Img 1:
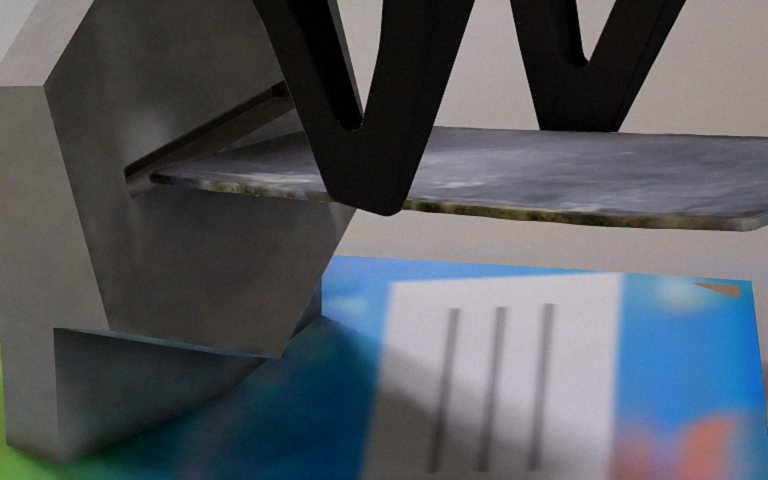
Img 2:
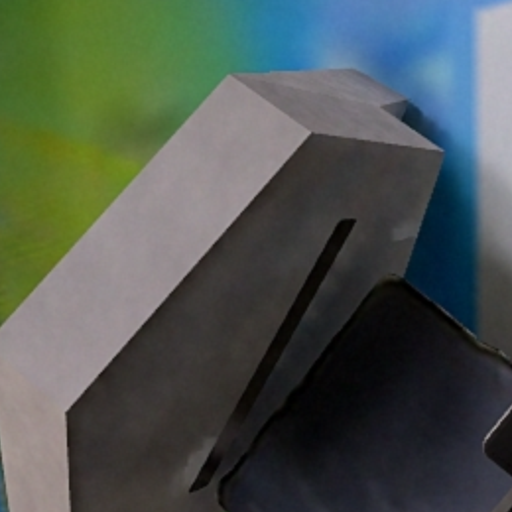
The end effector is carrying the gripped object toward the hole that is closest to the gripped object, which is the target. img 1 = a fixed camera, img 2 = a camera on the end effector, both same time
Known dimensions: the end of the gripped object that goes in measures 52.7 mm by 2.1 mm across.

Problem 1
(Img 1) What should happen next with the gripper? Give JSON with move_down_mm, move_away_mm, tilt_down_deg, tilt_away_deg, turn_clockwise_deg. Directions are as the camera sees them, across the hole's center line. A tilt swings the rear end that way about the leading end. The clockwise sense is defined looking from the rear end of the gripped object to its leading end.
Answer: {"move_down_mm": -4.1, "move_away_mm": 0.4, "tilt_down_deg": -2, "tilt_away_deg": 4, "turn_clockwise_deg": -9}
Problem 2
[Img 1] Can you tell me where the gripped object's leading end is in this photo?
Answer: (239, 151)
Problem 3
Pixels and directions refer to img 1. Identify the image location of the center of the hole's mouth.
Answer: (223, 130)
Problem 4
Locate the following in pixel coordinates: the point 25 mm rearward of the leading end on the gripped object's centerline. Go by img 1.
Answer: (333, 156)
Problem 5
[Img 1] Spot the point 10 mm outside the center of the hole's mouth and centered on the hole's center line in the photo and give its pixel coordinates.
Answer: (262, 130)
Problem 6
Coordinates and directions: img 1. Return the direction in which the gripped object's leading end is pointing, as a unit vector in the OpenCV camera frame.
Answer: [-0.73, -0.06, 0.68]
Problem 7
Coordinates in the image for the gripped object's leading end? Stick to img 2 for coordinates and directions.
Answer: (293, 383)
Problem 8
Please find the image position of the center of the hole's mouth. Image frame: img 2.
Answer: (268, 363)
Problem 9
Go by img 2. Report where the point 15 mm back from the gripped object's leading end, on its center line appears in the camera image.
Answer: (357, 441)
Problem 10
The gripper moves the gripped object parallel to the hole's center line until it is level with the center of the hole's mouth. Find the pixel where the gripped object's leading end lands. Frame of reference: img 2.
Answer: (274, 368)
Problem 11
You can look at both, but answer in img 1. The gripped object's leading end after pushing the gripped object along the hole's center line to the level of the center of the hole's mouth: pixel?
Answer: (222, 151)
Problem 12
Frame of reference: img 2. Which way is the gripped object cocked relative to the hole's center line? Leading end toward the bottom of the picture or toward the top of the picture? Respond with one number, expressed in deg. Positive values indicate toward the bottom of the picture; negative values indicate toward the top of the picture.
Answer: -3
